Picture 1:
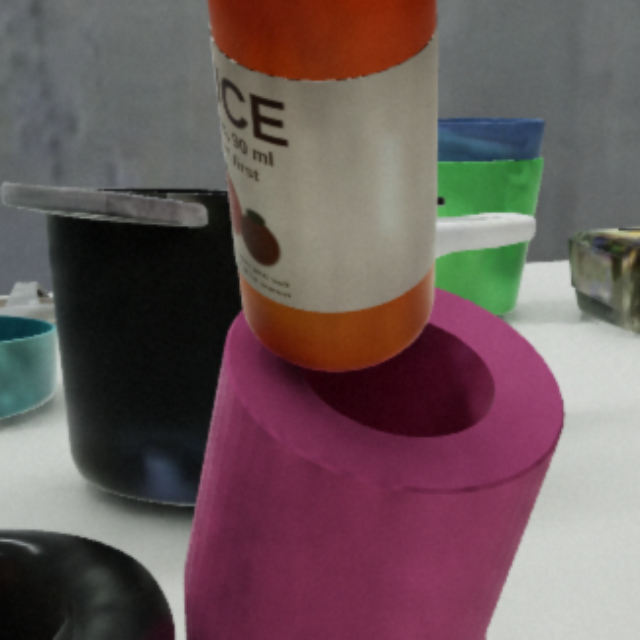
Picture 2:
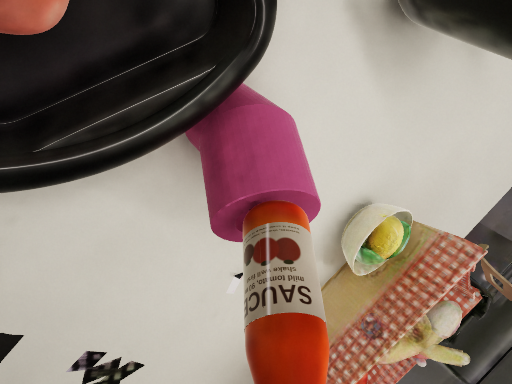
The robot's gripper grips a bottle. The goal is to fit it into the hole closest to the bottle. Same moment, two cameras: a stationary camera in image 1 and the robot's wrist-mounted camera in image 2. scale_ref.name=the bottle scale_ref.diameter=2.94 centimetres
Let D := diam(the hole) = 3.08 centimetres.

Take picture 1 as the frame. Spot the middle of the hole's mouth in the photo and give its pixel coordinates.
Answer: [398, 371]

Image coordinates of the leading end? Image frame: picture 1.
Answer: [339, 323]

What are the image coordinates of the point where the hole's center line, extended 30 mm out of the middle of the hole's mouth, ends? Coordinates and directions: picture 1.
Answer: [444, 205]

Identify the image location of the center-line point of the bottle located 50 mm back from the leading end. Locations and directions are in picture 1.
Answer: [324, 31]

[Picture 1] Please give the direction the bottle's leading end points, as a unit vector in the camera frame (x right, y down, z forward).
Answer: [0.01, 0.73, 0.69]

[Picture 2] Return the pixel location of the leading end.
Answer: [274, 215]

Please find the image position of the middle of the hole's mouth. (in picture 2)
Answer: [266, 219]

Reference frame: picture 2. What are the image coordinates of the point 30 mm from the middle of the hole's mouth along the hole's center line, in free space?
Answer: [280, 280]

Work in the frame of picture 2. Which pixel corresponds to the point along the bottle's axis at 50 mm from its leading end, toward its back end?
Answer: [284, 325]

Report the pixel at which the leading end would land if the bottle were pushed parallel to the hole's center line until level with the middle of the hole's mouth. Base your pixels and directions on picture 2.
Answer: [272, 208]

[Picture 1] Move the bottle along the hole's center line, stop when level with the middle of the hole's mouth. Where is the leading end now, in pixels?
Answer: [335, 342]

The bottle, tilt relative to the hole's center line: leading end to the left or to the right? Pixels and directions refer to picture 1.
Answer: right

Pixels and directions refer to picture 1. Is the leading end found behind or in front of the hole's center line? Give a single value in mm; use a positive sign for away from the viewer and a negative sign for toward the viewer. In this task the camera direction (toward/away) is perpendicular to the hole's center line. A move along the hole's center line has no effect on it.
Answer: 3.0

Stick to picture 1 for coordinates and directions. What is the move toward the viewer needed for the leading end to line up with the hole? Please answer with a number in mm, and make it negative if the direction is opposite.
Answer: 3.0

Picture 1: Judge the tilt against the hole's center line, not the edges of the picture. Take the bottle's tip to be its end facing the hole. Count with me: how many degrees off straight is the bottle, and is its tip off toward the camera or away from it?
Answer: 8.1 degrees, away from the camera.

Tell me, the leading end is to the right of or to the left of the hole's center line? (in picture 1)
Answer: left

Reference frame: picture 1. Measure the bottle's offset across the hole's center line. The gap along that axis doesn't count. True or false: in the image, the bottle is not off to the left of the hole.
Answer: False

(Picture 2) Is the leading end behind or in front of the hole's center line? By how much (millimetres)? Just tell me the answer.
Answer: in front, 10.2 mm

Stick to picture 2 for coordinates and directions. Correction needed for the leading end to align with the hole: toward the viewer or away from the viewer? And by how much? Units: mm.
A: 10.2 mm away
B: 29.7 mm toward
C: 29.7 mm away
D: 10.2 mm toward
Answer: A
